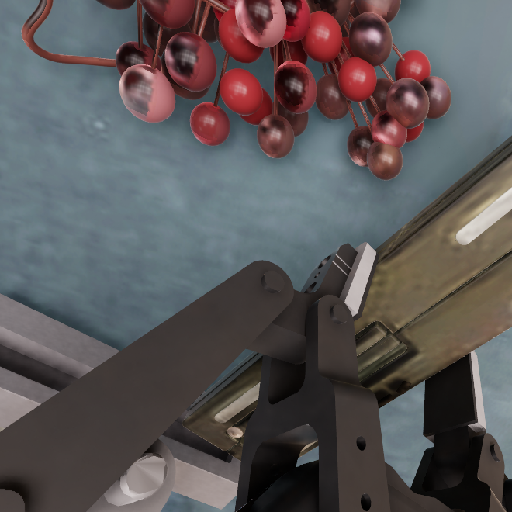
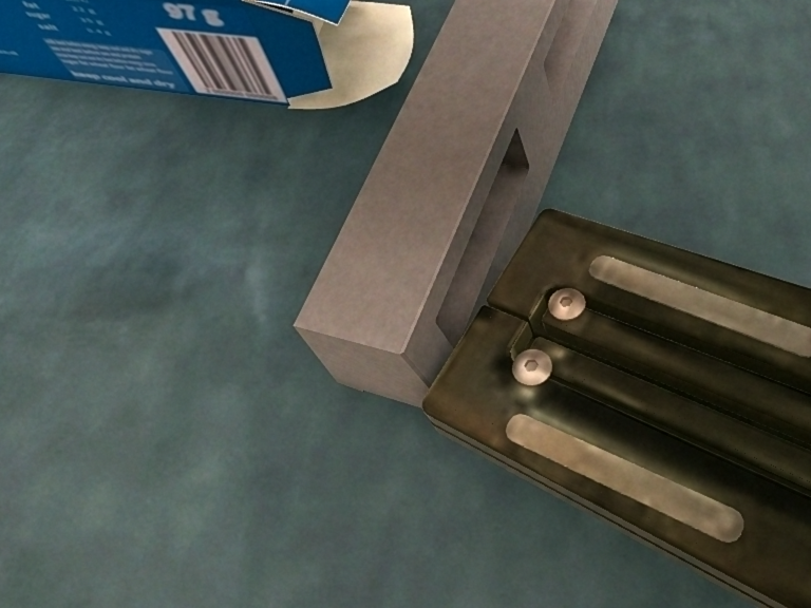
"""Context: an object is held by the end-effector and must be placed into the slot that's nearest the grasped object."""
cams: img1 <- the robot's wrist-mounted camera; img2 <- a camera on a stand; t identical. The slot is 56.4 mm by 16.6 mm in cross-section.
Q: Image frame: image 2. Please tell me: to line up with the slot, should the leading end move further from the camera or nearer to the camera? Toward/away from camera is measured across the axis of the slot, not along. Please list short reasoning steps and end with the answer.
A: Image 2: leading end at (490, 317), slot at (486, 237)
Image 1: leading end at (231, 439), slot at (188, 428)
Let g be the gap along the axis, d the offset away from image 2's camera, and s the offset downward in image 2
s ≈ 18.5 mm
In image 2 it looks 3.9 mm out along the axis: 0.92 g + 0.39 d - 0.02 s = 3.9
In image 1 it looks 21.8 mm across the axis (right is positive): -0.56 d + 0.83 s = 21.8
Solving: g = 9.5 mm, d = -11.5 mm
So: Further

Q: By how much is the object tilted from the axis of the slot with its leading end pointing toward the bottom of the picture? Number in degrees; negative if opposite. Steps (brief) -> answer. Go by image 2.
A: Leading end at (490, 317)
50 mm back along its center line: (712, 410)
If it were straight, that would be at (727, 369)
The difference has a component of 41.8 px toward the bottom of the picture
At about 5.18 px/mm, that's 41.8 / 5.18 = 8.1 mm
Its tail end leans asin(8.1 / 50) = 9° that way, so its leading end points toward the top of the picture
So: -9

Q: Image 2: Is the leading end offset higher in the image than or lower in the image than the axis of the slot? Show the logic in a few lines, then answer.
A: Leading end at (490, 317), slot at (486, 237)
Gap along the axis ≈ 9.6 mm
Pushed straight in, it lands at (453, 309)
Its miss has a component of 76.8 px toward the bottom of the picture
Scale that way ≈ 4.16 px/mm
Offset = 76.8 / 4.16 = 18.5 mm
So: Lower

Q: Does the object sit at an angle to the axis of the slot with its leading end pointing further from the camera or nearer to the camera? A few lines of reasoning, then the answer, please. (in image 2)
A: If it were straight, the object would be seen about 69° from end-on
It's seen about 66° from end-on
Its tail end leans 69 - 66 = 3° nearer to the camera, so its leading end points further from the camera
So: Further

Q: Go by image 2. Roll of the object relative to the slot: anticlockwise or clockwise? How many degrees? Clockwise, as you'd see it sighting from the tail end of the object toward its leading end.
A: Clockwise, 1 deg
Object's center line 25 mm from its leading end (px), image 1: (260, 418)
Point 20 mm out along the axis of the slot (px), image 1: (203, 408)
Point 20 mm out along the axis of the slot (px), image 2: (564, 249)
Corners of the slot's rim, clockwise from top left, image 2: (516, 126), (529, 167), (455, 351), (434, 321)
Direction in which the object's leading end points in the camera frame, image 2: [-0.79, -0.35, 0.51]
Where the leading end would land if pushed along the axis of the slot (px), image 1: (223, 447)
